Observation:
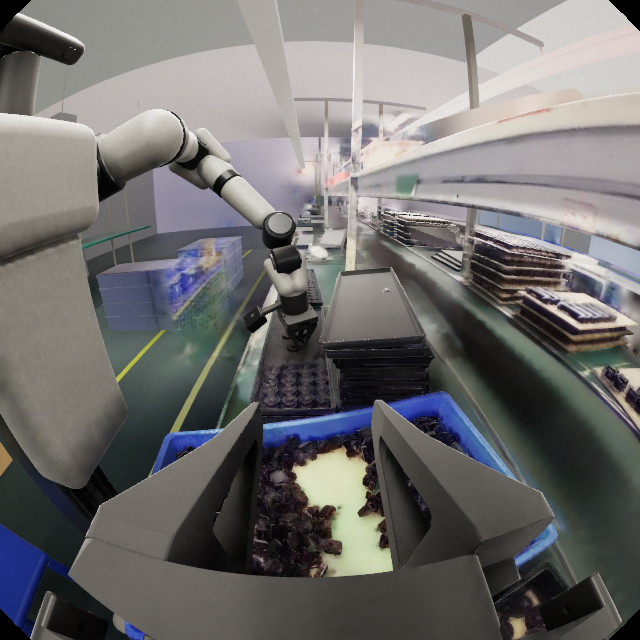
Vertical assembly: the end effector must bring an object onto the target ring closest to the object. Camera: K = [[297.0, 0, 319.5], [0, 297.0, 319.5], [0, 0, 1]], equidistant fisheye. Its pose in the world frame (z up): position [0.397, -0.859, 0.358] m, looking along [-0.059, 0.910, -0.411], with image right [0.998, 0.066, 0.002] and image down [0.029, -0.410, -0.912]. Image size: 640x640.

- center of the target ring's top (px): [293, 346]
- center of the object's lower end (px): [301, 343]
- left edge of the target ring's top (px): [286, 347]
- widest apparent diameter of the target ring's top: 13 px
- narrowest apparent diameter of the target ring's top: 6 px
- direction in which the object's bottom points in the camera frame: [0.05, 0.81, 0.59]
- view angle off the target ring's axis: 61 deg
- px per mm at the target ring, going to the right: 0.4
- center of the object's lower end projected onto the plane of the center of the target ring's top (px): [301, 345]

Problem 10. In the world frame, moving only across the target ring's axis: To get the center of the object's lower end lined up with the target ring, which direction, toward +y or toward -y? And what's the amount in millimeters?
Unclear from this view: somewhere between 15.0 mm -y and 4.0 mm +y. A closer look or another angle would help.

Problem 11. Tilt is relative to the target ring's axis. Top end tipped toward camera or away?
toward

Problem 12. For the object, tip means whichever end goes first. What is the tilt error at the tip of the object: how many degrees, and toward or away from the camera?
11° away from the camera

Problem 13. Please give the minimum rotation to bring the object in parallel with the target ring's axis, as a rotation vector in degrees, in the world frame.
[-12, 3, 0]

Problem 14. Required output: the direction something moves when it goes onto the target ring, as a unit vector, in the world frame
[0.00, 0.00, -1.00]

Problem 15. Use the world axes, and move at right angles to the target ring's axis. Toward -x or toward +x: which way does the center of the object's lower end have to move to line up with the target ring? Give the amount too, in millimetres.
Unclear from this view: somewhere between 19.0 mm -x and 9.0 mm -x. I'd look again from closer, or from another side.

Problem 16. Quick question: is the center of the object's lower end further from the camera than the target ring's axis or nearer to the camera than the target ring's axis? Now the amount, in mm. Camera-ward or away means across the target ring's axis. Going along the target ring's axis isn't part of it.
Hard to tell from this view: somewhere between 3.0 mm nearer and 17.0 mm further. A closer look or another angle would help.

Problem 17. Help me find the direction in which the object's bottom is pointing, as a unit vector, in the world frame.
[0.04, 0.21, -0.98]
